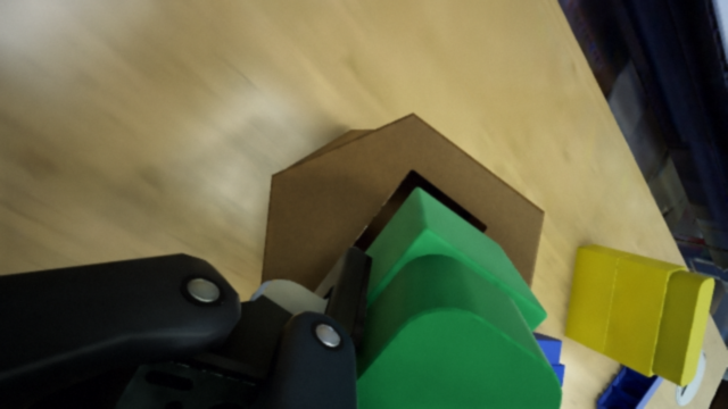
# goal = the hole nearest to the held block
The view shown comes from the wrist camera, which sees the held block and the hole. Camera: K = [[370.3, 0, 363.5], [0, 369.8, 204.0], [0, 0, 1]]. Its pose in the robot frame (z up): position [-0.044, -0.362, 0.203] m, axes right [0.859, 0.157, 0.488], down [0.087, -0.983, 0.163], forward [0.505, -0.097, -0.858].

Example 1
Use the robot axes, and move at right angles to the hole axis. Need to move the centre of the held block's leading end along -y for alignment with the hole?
No
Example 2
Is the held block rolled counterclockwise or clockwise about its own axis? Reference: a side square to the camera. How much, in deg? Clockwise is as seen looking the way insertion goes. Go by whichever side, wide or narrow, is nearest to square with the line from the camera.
Clockwise, 35°
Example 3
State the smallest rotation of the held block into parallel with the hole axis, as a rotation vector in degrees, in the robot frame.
[-7, -4, -6]
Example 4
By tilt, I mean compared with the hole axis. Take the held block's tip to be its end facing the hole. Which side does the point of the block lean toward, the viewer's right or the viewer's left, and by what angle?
The viewer's left, 4°
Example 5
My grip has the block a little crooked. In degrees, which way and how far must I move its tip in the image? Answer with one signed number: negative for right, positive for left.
-4°
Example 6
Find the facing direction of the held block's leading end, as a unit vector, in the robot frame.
[0.55, 0.18, -0.82]
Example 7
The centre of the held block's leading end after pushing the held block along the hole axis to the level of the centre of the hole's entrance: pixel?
(397, 280)
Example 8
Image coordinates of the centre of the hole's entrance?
(391, 269)
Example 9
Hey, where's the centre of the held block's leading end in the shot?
(395, 292)
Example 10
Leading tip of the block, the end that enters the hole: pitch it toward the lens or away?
Away
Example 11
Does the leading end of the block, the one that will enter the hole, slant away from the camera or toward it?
toward
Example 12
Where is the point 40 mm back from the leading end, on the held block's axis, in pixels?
(393, 384)
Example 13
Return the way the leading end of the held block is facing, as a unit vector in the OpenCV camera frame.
[0.10, -0.26, 0.96]
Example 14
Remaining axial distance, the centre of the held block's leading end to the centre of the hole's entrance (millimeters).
13 mm
